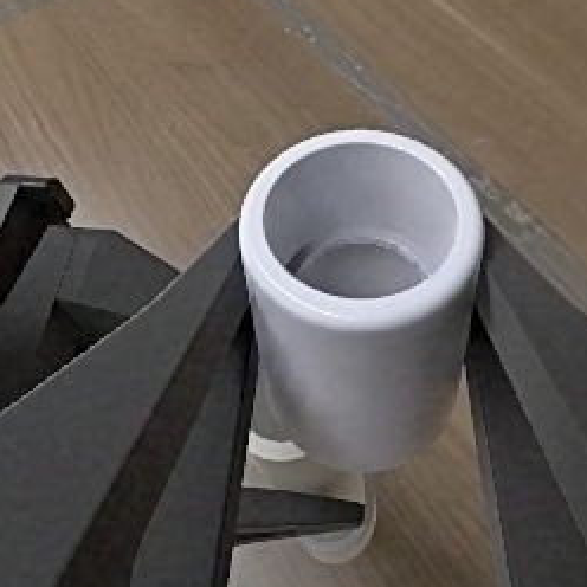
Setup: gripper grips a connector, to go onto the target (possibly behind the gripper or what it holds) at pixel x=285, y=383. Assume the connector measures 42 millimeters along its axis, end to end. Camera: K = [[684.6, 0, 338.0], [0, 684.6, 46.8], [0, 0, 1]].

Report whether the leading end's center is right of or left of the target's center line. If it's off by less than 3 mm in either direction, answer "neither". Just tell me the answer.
Right
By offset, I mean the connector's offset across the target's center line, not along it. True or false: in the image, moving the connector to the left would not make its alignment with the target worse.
True
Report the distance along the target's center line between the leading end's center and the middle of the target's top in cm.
1.66 cm
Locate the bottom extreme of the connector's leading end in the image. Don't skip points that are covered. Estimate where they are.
[363, 475]
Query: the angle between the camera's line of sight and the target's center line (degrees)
15.9°
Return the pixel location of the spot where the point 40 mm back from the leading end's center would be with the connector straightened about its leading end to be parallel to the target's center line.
[353, 278]
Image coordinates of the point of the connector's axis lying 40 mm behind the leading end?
[360, 221]
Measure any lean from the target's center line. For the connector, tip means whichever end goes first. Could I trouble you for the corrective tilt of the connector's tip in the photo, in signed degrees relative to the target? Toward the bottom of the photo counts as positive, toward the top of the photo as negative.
-12.0°
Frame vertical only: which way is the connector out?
Toward the bottom
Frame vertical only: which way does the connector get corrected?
Toward the top
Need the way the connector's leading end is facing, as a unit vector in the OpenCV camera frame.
[0.02, 0.79, 0.61]
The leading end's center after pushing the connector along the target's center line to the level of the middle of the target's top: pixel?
[363, 394]
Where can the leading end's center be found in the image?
[361, 369]
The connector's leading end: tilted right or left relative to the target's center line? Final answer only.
Left
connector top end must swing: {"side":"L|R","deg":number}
{"side":"L","deg":1.5}
